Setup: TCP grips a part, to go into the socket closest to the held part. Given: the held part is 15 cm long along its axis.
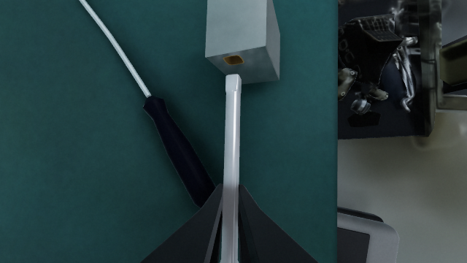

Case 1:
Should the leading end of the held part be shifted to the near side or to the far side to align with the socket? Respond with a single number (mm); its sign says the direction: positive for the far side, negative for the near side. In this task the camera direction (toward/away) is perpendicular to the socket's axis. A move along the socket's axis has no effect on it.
-8.2

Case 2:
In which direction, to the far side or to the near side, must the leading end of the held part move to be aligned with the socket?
near side

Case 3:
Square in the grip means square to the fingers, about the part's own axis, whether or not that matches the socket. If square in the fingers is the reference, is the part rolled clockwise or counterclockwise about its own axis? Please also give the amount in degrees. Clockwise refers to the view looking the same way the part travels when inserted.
Hard to tell from this view: probably between 3.0° counterclockwise and 35.0° counterclockwise. A closer look or another angle would help.

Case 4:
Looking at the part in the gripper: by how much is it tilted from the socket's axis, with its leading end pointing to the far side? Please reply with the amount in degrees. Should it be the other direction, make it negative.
+4.1

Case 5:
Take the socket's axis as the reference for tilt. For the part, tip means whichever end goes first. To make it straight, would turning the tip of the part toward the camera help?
Yes

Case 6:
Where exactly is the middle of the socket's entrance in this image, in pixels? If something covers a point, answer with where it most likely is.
[233, 60]

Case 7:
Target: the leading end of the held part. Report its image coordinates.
[233, 76]

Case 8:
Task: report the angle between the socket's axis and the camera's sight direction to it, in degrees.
63.7

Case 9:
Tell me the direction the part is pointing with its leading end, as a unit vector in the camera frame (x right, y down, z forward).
[0.02, -0.99, 0.13]

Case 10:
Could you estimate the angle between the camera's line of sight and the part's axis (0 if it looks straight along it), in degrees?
64.4

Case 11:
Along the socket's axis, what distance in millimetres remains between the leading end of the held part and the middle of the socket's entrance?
7.6 mm

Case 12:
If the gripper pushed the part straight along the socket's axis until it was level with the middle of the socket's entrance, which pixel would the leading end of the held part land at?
[234, 65]

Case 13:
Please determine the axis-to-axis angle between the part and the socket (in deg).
4.1
